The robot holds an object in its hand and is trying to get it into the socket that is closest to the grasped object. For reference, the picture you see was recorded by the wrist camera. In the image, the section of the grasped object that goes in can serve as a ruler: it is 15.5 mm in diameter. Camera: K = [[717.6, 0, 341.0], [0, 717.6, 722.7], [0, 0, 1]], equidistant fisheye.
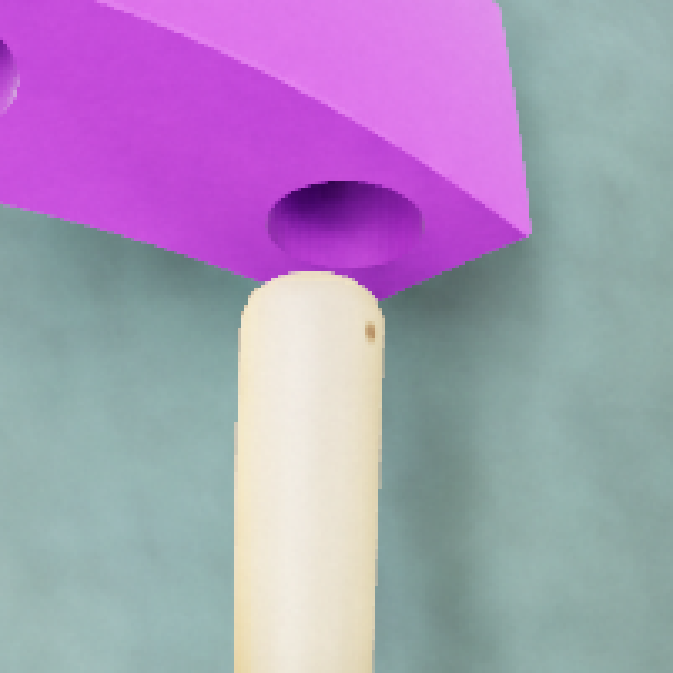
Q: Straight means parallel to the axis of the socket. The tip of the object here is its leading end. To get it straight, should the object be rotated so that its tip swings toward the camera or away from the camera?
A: Away from the camera
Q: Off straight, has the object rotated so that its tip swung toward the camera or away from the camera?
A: Toward the camera
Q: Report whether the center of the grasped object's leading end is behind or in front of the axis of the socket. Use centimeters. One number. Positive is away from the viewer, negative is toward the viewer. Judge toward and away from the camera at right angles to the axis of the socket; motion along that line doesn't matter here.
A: -1.03
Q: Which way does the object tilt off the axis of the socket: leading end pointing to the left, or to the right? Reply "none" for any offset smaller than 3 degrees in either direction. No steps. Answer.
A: none
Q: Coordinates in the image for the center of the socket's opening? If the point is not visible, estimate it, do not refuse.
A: [345, 227]
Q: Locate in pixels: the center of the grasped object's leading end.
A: [314, 279]
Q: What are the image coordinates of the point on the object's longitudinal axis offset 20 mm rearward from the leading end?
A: [308, 451]
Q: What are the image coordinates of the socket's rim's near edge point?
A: [348, 180]
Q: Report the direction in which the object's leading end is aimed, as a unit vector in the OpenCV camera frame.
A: [0.03, -0.96, -0.27]
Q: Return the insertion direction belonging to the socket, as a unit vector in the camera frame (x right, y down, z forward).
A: [0.02, -1.00, -0.06]
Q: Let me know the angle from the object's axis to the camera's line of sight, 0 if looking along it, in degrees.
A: 70
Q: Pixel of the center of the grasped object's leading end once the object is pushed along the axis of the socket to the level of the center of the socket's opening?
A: [318, 180]
